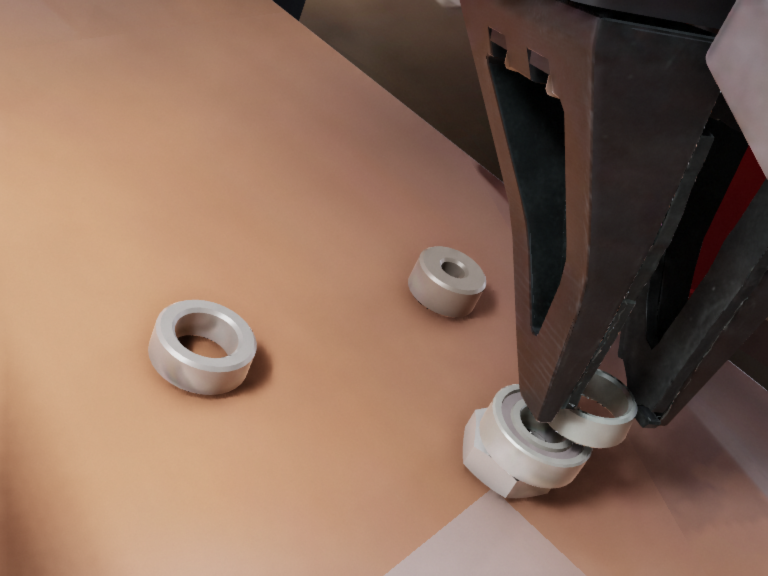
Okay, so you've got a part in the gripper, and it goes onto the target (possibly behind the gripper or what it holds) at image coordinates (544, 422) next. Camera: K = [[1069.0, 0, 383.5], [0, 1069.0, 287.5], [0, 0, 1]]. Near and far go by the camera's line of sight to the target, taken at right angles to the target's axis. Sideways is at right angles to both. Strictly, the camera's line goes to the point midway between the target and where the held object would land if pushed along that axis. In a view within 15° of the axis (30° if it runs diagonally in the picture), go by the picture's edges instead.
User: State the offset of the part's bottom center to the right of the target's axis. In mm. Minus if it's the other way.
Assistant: +6
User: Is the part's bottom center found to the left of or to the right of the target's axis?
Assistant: right
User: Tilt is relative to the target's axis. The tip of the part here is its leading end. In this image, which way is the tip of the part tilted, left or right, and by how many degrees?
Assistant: Right, 8.1 degrees
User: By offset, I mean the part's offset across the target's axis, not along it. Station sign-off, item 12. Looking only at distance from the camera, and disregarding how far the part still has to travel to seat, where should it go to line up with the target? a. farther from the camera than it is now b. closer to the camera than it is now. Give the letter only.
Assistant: b
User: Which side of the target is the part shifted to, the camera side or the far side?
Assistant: The far side, 4 mm.
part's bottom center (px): [582, 419]
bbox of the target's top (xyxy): [493, 382, 594, 465]
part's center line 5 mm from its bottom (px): [591, 399]
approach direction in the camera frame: [-0.34, 0.75, 0.57]
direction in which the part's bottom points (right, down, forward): [-0.23, 0.82, 0.52]
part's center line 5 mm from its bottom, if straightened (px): [594, 401]
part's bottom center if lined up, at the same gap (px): [550, 412]
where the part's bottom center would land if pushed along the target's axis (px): [576, 428]
